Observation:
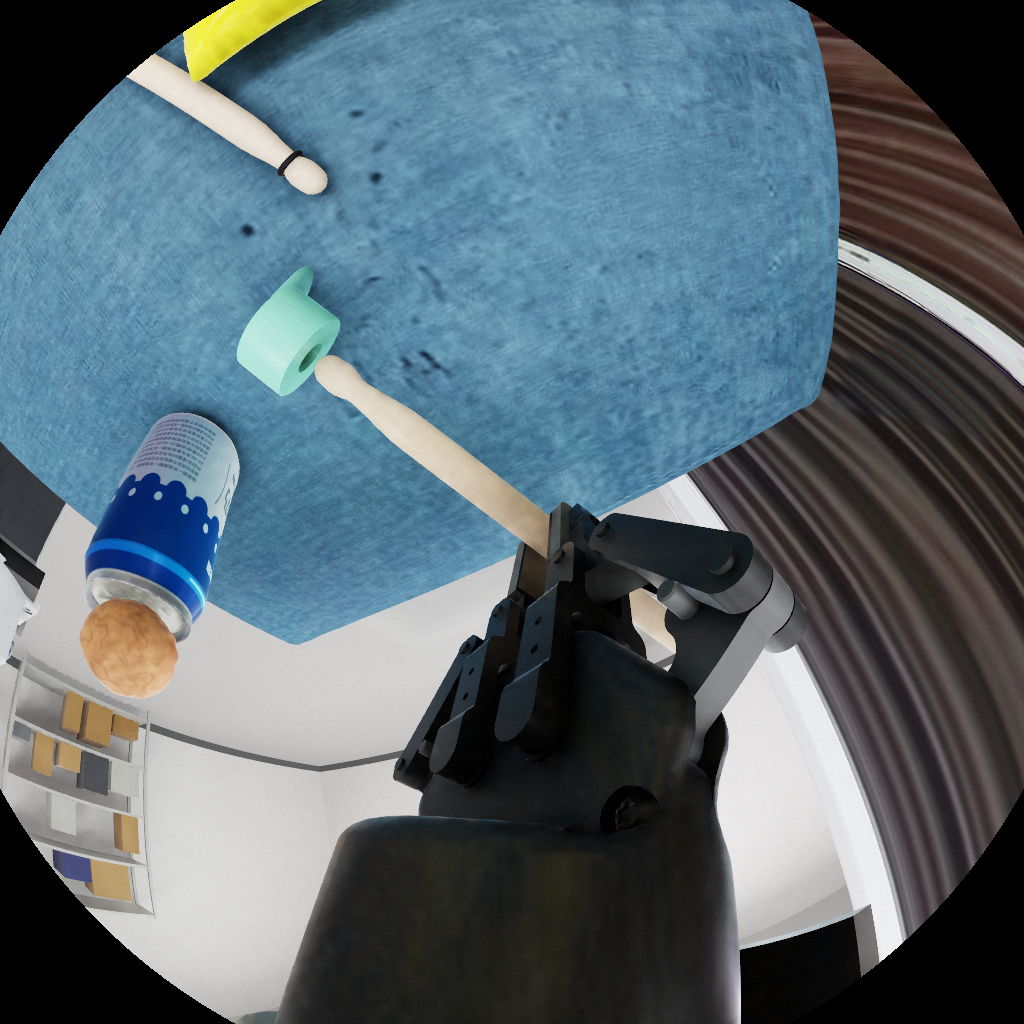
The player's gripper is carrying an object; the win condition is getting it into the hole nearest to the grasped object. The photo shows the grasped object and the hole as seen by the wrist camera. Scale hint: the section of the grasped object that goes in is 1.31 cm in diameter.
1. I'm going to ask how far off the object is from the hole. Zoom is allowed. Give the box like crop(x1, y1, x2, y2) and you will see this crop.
crop(250, 280, 400, 430)
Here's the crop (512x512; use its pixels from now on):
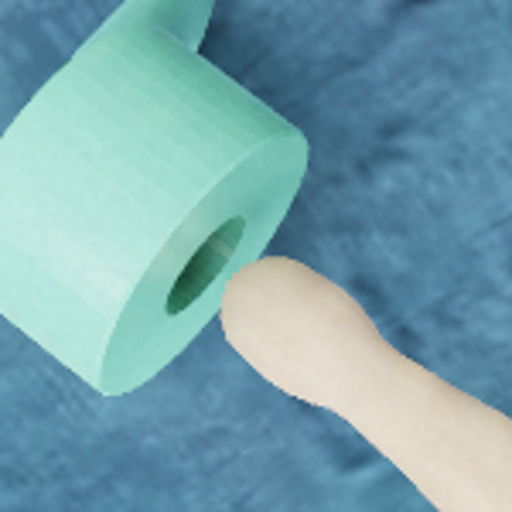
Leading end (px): (235,281)
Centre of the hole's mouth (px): (205,265)
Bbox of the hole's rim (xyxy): [165, 215, 245, 315]
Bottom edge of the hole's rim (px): (167,315)
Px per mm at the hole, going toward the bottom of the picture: 8.8
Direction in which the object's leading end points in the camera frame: [-0.78, -0.60, -0.20]
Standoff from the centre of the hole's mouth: 4 mm

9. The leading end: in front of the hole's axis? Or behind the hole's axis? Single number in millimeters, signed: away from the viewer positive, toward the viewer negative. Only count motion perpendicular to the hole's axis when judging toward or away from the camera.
+2

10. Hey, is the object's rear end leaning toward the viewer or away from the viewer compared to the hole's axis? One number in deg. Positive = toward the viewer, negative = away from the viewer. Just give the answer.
+8.5

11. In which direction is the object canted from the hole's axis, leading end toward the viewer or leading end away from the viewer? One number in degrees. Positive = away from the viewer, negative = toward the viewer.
+8.5
